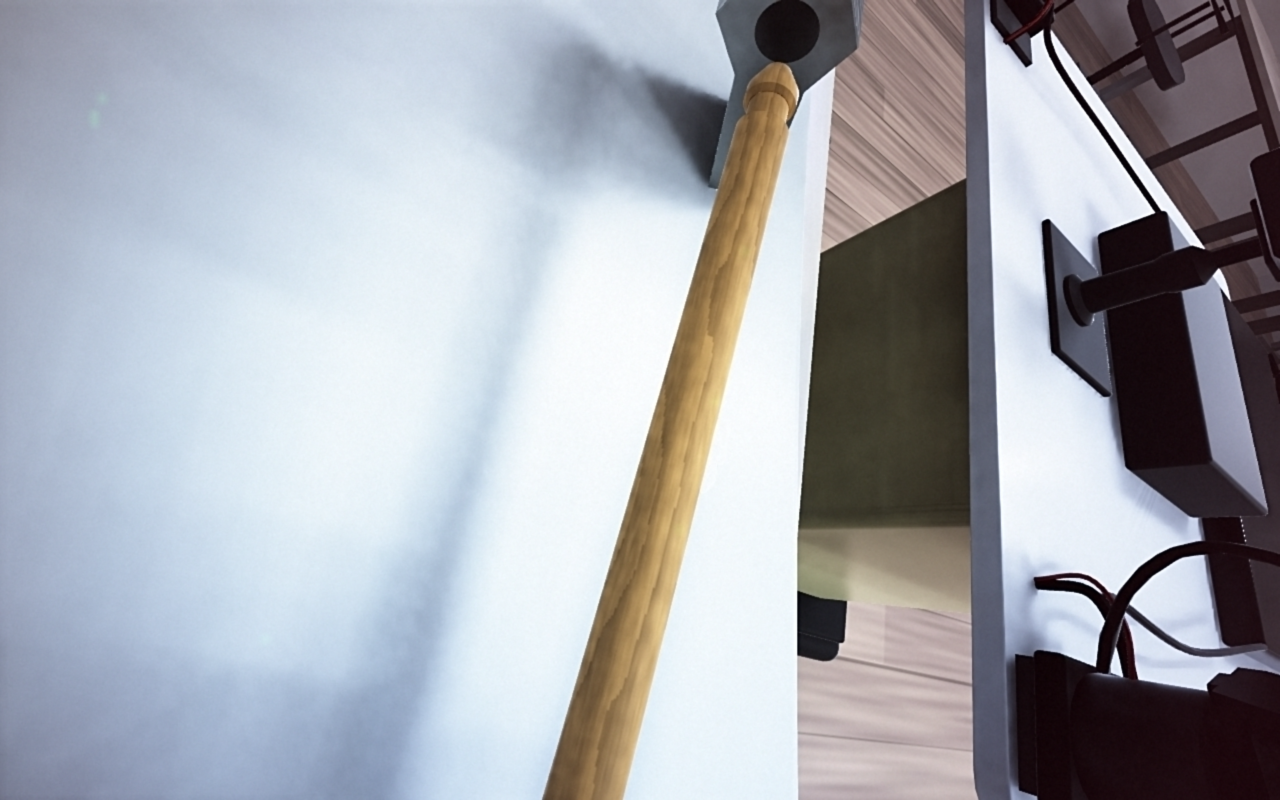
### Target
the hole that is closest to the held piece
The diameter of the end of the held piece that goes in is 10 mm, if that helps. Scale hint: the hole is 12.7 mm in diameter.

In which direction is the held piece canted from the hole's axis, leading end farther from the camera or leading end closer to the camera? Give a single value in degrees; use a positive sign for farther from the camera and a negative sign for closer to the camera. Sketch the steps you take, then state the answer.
If it were straight, the held piece would be seen about 36° from end-on
It's seen about 40° from end-on
Its tail end leans 40 - 36 = 4° farther from the camera, so its leading end points closer to the camera
Final answer: -4
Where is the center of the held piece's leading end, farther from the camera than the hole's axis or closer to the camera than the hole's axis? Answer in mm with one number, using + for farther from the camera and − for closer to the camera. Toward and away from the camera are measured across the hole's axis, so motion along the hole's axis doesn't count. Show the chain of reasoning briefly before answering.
Leading end at (777, 74), hole at (786, 32)
Gap along the axis ≈ 11.0 mm
Pushed straight in, it lands at (784, 37)
Its miss has a component of 5.6 px farther from the camera
Scale that way ≈ 5.07 px/mm
Offset = 5.6 / 5.07 = 1.1 mm
Final answer: 1.1
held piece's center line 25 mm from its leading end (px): (749, 177)
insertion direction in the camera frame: [0.22, -0.90, 0.38]
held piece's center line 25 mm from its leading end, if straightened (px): (758, 170)
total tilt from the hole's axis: 5°
